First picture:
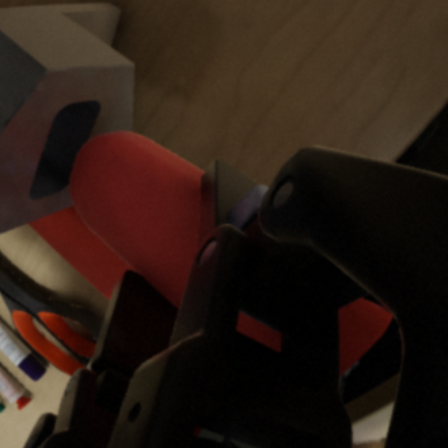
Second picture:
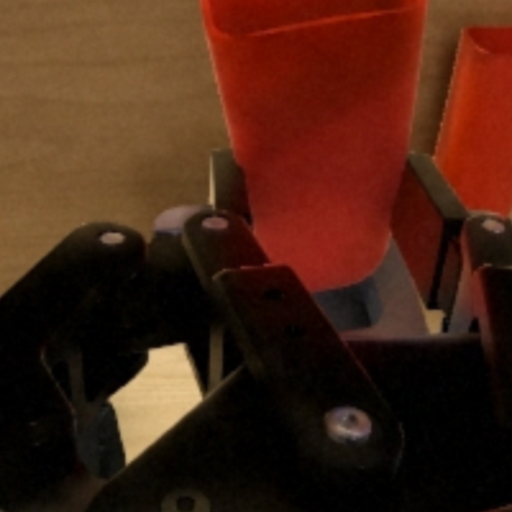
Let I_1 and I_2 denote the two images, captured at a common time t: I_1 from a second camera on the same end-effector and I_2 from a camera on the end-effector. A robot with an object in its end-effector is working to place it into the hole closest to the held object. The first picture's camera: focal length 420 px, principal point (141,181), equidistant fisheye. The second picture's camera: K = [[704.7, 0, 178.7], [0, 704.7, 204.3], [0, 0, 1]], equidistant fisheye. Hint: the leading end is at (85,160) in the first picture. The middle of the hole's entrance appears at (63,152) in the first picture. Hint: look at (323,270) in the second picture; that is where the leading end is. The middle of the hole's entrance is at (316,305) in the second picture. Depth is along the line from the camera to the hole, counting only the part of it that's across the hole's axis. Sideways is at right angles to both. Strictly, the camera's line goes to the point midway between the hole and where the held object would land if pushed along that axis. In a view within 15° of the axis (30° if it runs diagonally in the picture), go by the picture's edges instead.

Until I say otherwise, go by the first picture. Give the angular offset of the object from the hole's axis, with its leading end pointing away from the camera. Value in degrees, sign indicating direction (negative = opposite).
3

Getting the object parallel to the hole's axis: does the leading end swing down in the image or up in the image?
Up

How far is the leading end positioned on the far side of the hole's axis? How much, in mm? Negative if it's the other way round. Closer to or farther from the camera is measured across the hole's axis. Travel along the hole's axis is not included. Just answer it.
10

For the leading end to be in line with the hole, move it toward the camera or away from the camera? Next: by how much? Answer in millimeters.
10 mm toward

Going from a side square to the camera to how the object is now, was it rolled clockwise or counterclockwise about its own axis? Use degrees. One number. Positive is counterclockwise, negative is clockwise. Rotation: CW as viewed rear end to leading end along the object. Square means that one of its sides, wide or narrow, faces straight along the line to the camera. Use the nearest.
34

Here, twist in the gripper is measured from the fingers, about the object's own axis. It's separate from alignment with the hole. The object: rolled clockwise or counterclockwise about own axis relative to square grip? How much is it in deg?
7° counterclockwise

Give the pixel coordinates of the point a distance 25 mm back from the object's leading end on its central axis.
(139,201)

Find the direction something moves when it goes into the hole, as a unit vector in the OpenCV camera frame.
[-0.70, -0.62, 0.35]

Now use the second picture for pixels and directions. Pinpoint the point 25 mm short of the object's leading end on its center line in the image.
(323,226)

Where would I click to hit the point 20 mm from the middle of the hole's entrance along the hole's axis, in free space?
(323,272)

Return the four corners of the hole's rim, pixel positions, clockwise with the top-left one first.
(246,285), (370,265), (387,323), (258,346)

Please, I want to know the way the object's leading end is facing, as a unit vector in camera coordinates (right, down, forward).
[0.18, 0.57, 0.80]

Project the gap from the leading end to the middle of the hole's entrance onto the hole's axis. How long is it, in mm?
3 mm

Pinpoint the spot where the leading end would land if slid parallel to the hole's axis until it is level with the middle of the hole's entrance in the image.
(322,275)

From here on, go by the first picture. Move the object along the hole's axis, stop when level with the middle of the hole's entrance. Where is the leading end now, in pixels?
(80,156)
